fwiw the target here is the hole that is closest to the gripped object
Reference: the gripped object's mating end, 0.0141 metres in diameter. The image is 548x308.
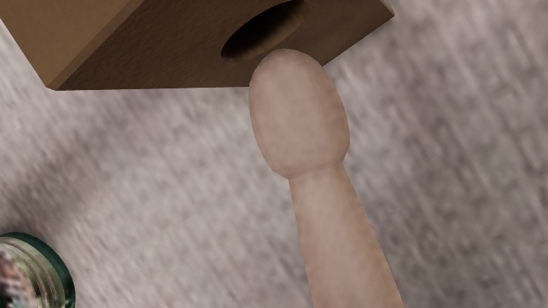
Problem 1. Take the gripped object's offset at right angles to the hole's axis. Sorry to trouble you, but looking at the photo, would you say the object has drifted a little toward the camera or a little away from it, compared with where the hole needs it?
toward

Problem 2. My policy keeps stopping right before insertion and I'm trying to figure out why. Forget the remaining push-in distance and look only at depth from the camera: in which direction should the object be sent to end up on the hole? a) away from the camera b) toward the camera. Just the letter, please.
a

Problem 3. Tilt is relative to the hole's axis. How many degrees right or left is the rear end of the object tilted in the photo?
12° left.
